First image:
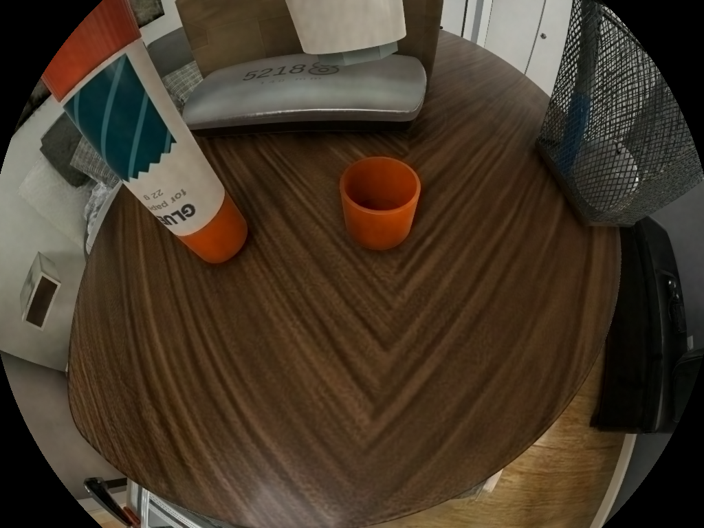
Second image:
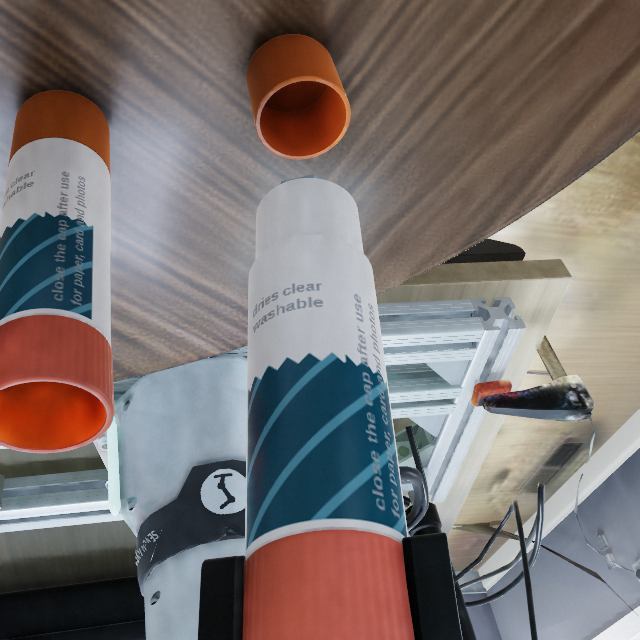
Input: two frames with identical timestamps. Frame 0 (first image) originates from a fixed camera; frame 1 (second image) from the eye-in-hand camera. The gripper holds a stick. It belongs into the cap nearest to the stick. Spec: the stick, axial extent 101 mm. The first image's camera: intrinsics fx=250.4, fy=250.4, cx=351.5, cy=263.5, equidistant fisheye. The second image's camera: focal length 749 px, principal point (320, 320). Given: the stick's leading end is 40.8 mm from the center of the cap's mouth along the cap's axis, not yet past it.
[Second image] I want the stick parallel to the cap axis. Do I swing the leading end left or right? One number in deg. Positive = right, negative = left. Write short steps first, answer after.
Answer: Leading end at (306, 206)
50 mm back along its center line: (317, 384)
If it were straight, that would be at (352, 378)
The difference has a component of 35.2 px left
At about 5.32 px/mm, that's 35.2 / 5.32 = 6.6 mm
Its rear end leans asin(6.6 / 50) = 8° that way, so its leading end points right
Answer: -8
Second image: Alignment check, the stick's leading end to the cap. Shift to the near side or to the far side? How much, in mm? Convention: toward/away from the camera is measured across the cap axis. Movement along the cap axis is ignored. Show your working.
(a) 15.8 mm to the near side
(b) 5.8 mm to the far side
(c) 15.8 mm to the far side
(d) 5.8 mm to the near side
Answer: The second image: leading end at (306, 206), cap at (303, 120)
The first image: leading end at (356, 52), cap at (380, 181)
Let g be the gap along the axis, d the offset away from the second image's camera, and s the offset to the right in the second image
s ≈ -5.1 mm
In the second image it looks 18.7 mm out along the axis: 0.58 g + 0.82 d + 0.02 s = 18.7
In the first image it looks 31.8 mm out along the axis: 0.7 g - 0.7 d + 0.15 s = 31.8
Solving: g = 40.7 mm, d = -5.8 mm
Answer: b
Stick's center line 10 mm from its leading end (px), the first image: (348, 14)
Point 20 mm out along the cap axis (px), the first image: (382, 131)
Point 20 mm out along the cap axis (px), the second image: (316, 165)
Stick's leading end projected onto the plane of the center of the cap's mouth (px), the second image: (280, 107)
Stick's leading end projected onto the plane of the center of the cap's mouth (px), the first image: (362, 171)
